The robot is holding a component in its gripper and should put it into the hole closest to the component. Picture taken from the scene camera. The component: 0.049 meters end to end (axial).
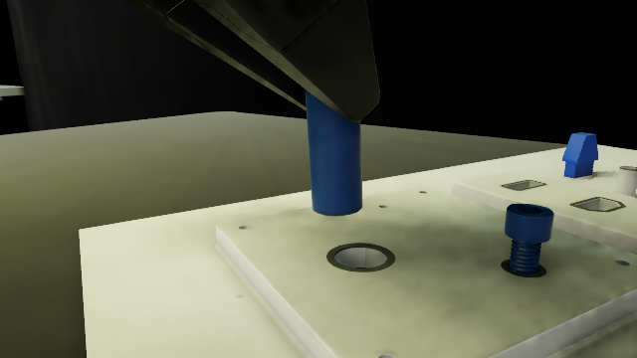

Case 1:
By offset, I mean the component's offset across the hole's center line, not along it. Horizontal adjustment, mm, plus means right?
7 mm
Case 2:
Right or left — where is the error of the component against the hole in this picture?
Left
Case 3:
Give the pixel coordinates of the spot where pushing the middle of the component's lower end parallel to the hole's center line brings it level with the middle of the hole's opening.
[337, 254]
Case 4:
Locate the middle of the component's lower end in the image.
[337, 207]
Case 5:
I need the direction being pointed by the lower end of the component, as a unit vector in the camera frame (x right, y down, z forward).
[0.05, 0.96, 0.27]
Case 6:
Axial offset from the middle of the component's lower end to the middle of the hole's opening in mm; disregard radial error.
16 mm
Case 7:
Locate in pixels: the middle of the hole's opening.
[360, 256]
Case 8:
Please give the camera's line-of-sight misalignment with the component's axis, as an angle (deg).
70.6 degrees
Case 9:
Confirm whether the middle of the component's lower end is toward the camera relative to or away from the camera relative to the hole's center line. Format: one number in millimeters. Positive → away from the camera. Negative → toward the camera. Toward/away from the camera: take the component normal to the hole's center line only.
1
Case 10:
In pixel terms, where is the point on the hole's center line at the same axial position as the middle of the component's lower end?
[361, 209]
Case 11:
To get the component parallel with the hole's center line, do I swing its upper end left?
No
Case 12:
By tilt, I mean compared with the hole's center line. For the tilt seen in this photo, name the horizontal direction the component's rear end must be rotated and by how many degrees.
Right, 2.0°
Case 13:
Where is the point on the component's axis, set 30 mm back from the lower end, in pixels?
[333, 113]
